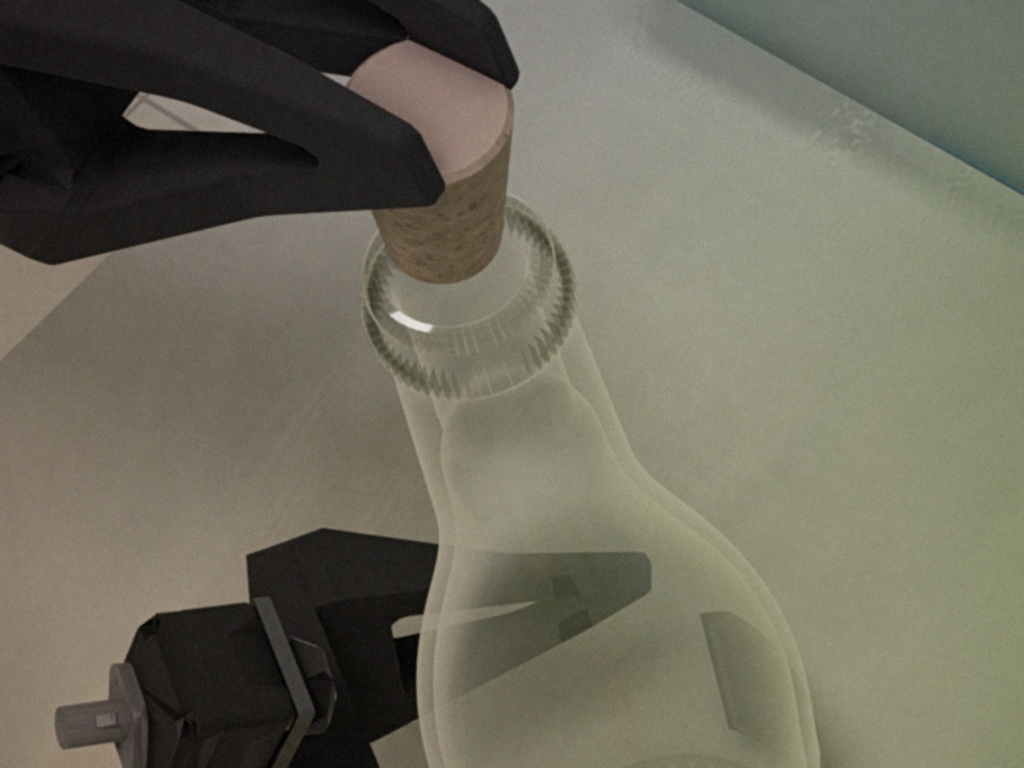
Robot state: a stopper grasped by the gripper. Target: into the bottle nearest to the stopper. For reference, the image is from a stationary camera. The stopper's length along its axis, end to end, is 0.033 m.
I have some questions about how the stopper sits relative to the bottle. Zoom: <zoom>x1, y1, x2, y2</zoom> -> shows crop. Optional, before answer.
<zoom>290, 0, 680, 390</zoom>
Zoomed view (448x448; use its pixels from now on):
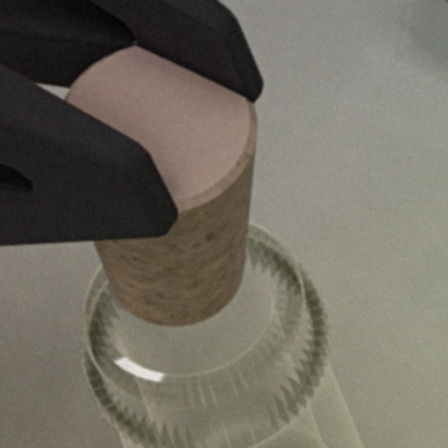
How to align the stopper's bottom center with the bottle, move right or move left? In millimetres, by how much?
0 mm
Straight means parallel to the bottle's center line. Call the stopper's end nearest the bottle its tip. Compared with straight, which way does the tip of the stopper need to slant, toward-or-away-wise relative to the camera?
Toward the camera
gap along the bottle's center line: 6 mm
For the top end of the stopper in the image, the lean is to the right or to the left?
right
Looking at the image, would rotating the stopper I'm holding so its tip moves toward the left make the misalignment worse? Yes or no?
Yes
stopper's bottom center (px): (176, 270)
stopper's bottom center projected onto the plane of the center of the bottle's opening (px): (185, 296)
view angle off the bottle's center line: 36°
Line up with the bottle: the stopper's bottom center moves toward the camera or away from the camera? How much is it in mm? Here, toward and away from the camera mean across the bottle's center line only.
0 mm
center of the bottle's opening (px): (188, 297)
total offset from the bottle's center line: 0 mm
